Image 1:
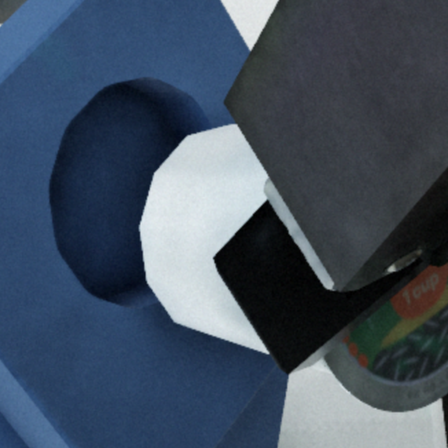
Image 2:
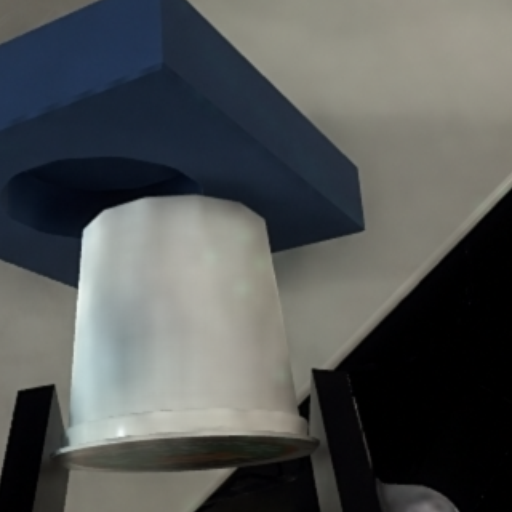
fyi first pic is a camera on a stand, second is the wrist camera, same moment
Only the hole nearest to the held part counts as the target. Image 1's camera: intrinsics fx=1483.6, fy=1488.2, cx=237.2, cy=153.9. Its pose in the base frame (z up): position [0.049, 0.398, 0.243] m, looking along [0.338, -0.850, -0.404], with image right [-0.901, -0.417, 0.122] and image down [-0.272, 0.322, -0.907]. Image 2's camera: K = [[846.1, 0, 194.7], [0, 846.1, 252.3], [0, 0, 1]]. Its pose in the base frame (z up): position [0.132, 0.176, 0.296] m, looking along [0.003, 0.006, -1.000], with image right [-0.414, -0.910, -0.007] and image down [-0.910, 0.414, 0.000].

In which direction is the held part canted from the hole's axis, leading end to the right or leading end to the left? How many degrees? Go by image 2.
0°
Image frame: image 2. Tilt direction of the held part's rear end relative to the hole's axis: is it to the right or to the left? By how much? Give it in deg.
0°
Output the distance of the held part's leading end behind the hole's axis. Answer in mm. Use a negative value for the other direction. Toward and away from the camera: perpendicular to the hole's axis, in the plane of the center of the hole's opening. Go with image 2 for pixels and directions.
9
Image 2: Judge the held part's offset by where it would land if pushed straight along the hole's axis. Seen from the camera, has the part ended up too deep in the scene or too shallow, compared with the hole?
Too deep
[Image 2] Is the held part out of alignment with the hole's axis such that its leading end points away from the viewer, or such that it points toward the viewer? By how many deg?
0°
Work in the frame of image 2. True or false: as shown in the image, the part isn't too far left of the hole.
True
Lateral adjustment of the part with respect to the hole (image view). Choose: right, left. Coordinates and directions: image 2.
Left
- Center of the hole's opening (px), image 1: (142, 192)
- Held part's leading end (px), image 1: (216, 229)
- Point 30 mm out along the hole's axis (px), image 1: (264, 203)
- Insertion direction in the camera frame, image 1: [-0.68, -0.04, 0.73]
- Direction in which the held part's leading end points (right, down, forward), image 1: [-0.69, -0.03, 0.72]
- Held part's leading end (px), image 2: (174, 229)
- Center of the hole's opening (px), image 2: (103, 202)
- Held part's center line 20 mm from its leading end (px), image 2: (179, 324)
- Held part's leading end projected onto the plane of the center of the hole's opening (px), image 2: (174, 218)
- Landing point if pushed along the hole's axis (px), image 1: (206, 228)
